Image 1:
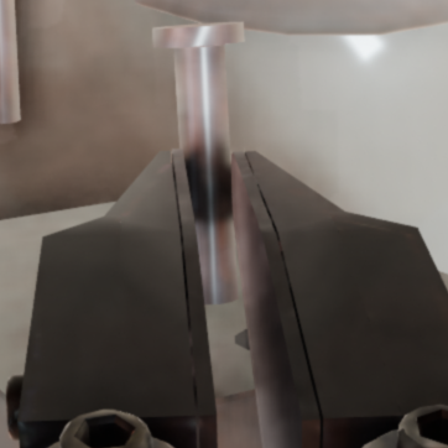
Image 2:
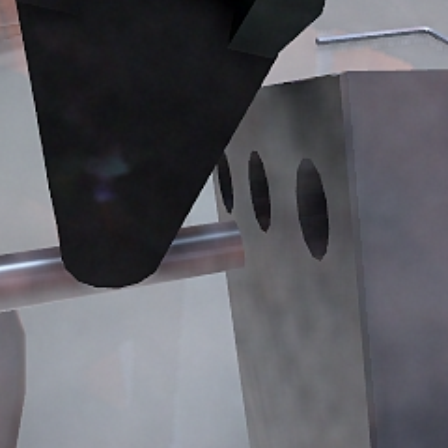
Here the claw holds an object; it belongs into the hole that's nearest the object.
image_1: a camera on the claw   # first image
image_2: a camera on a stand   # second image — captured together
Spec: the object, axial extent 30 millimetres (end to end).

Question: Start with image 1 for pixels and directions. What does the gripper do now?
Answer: Tilt the object's back end 3° toward the camera, pivoting on its leading end. Shift the object 7.0 mm right and 1.8 mm toward the camera. Then push it straight in.
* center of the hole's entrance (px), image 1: [279, 337]
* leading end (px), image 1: [213, 298]
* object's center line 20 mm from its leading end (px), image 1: [203, 118]
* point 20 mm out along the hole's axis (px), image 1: [272, 158]
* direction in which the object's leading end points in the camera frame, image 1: [0.07, 0.98, 0.17]
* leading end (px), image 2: [238, 243]
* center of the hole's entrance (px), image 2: [259, 191]
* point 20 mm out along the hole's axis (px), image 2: [73, 209]
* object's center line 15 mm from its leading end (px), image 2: [93, 268]
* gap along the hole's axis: 4.2 mm
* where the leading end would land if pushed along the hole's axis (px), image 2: [275, 239]
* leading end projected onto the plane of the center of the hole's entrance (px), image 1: [215, 334]
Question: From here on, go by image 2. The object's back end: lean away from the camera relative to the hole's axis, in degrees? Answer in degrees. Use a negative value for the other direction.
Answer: +1
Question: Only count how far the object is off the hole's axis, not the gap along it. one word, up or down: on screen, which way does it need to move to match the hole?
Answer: up
